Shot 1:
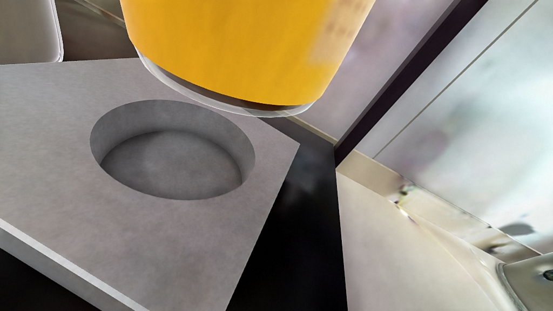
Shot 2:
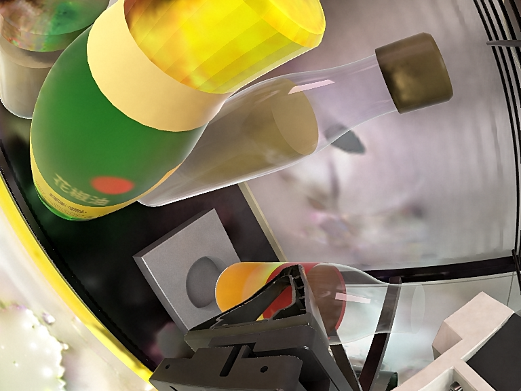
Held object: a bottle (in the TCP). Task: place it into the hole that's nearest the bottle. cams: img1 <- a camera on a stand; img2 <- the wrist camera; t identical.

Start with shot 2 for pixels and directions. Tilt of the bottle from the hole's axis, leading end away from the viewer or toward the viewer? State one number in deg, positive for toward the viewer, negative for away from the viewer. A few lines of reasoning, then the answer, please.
Leading end at (238, 290)
50 mm back along its center line: (276, 297)
If it were straight, that would be at (282, 296)
The difference has a component of 5.6 px toward the viewer
At about 0.8 px/mm, that's 5.6 / 0.8 = 7.0 mm
Its back end leans asin(7.0 / 50) = 8° that way, so its leading end points away from the viewer
So: -8
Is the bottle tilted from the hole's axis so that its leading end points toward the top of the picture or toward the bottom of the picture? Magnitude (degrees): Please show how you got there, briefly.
Leading end at (238, 290)
50 mm back along its center line: (276, 297)
If it were straight, that would be at (282, 296)
The difference has a component of 1.7 px toward the bottom of the picture
At about 1.28 px/mm, that's 1.7 / 1.28 = 1.3 mm
Its back end leans asin(1.3 / 50) = 1° that way, so its leading end points toward the top of the picture
So: 1° up
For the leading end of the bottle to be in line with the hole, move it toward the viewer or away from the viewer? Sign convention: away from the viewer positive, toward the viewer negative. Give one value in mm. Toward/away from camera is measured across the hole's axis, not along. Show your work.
Shot 2: leading end at (238, 290), hole at (209, 283)
Shot 1: leading end at (238, 71), hole at (189, 139)
Let g be the gap along the axis, d the offset away from shot 2's camera, and s the offset downward in shot 2
s ≈ 3.2 mm
In shot 2 it looks 26.3 mm out along the axis: 0.6 g + 0.8 d - 0.01 s = 26.3
In shot 1 it looks 9.4 mm across the axis (right is positive): 0.97 d + 0.24 s = 9.4
Solving: g = 32.0 mm, d = 8.9 mm
So: -8.9
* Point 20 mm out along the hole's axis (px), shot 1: (199, 94)
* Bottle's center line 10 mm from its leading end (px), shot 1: (245, 36)
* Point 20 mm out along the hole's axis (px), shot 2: (222, 285)
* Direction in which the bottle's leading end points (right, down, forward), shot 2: [-0.63, 0.18, 0.75]
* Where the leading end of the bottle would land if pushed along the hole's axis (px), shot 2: (216, 287)
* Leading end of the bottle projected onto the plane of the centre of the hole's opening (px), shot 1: (213, 146)
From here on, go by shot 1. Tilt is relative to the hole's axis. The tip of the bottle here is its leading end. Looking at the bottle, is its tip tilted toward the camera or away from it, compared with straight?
away
